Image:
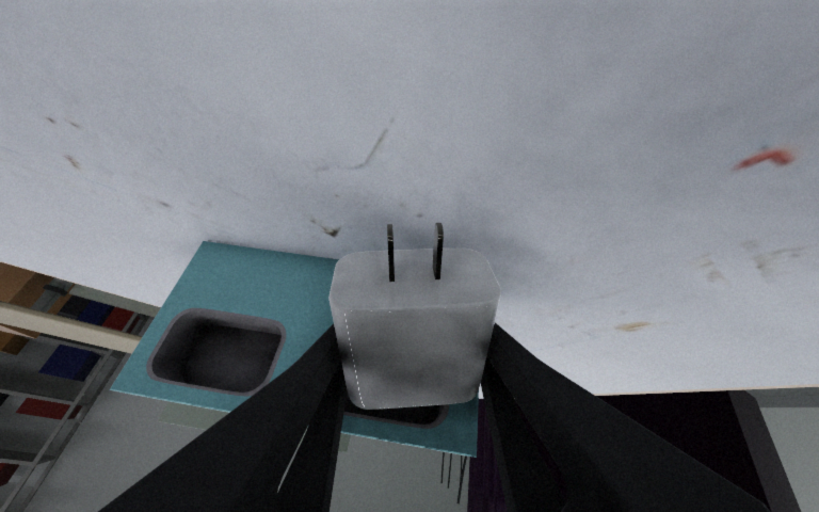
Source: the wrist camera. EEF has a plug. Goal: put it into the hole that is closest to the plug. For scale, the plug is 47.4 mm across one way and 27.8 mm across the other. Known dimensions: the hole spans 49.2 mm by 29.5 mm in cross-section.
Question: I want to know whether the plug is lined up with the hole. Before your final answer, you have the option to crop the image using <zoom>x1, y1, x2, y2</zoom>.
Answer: <zoom>230, 122, 620, 512</zoom>
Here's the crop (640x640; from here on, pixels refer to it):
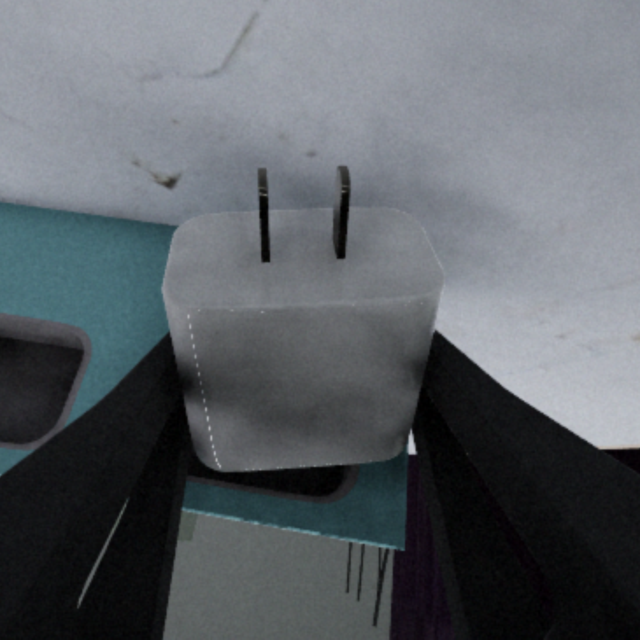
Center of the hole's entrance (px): (253, 417)
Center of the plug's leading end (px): (299, 414)
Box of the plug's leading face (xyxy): [192, 361, 414, 478]
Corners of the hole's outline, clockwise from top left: (173, 344), (359, 373), (347, 503), (137, 466)
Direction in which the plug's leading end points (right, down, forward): [0.00, 0.82, 0.57]
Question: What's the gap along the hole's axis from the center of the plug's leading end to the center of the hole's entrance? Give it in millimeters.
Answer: Unclear from nearly end-on: probably 4 to 19 mm. A side view would settle it.
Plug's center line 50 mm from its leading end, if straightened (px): (304, 345)
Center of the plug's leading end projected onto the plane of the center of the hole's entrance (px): (299, 420)
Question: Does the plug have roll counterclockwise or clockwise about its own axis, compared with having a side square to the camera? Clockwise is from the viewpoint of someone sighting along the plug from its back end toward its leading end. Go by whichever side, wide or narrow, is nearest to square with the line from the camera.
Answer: Counterclockwise
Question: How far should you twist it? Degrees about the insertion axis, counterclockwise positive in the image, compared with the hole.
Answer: -12.8
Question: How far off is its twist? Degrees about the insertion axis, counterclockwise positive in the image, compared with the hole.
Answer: +12.8
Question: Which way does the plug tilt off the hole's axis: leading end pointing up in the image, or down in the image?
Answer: Down
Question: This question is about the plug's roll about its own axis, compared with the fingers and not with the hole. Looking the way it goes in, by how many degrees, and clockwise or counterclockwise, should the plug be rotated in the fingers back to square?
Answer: It should be rotated 2.8° clockwise back to square.
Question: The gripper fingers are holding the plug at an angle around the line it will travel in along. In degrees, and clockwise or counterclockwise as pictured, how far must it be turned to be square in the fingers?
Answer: 2.8 degrees, clockwise
